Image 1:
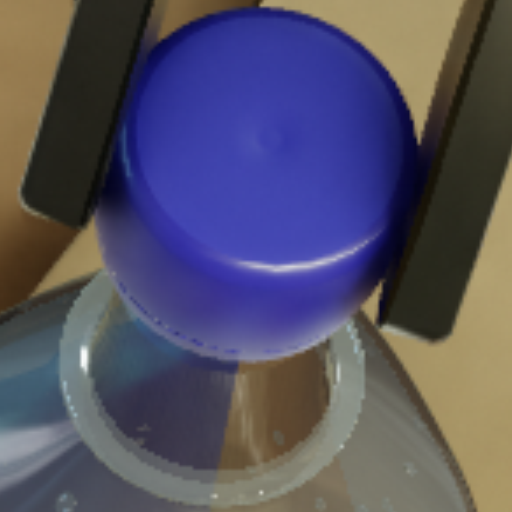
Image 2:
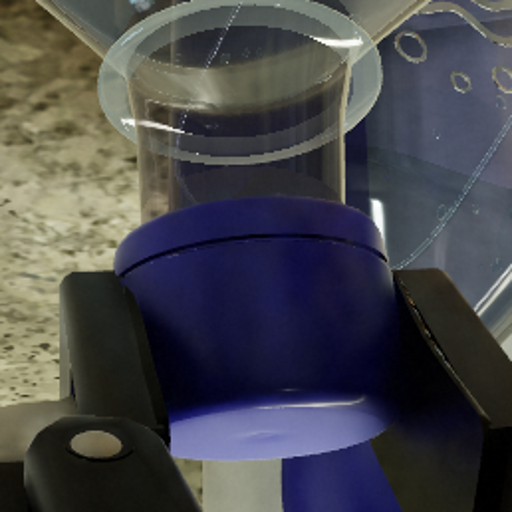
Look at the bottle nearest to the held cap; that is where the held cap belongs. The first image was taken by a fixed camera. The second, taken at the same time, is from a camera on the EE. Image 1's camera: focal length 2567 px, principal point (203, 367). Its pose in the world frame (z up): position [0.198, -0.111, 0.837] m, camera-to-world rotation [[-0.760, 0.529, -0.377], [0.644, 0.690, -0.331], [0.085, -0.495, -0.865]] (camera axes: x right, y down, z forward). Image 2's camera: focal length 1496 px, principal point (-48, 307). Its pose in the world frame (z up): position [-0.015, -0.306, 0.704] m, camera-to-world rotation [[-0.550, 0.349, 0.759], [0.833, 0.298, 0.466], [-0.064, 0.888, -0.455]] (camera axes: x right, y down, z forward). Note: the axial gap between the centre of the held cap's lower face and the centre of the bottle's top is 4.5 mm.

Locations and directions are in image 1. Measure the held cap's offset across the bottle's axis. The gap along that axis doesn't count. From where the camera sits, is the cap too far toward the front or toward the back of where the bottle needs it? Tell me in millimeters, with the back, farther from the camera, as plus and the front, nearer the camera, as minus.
+3 mm
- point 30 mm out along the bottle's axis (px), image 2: (248, 467)

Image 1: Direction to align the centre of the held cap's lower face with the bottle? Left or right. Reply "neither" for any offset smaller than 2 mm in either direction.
neither
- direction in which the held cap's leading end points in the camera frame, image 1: [-0.12, 0.33, 0.94]
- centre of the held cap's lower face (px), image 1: (238, 228)
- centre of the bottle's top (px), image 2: (241, 220)
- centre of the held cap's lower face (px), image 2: (244, 243)

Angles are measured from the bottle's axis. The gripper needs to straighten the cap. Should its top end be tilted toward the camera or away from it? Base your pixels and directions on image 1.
away

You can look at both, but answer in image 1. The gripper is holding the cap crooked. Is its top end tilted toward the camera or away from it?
toward
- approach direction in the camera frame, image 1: [-0.08, 0.49, 0.86]
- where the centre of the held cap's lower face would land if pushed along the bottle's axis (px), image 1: (234, 252)
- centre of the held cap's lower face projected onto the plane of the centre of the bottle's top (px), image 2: (243, 208)
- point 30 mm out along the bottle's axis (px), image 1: (259, 101)

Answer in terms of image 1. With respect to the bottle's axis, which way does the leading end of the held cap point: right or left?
left
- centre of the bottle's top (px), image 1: (229, 274)
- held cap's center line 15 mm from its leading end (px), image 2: (256, 373)

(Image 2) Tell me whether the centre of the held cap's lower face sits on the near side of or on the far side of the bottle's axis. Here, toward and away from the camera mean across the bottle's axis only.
near side

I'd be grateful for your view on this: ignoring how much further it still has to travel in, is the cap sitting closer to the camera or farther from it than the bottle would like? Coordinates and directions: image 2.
closer
